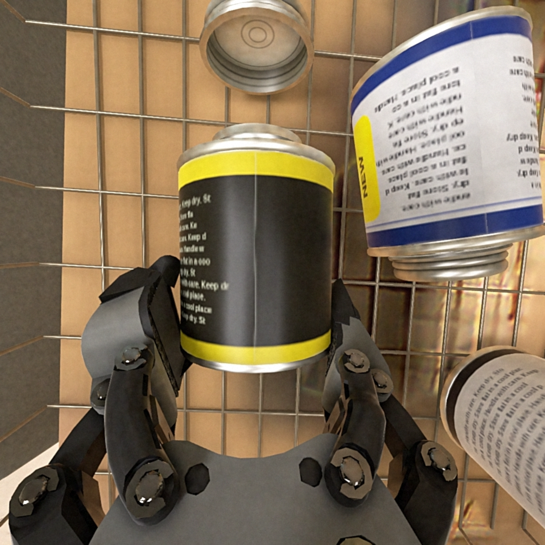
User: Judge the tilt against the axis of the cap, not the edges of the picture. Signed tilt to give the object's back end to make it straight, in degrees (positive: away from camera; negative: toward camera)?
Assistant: +2°
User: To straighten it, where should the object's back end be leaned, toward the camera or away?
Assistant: It should be leaned away from the camera.
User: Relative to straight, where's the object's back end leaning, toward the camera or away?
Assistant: It's leaning toward the camera.
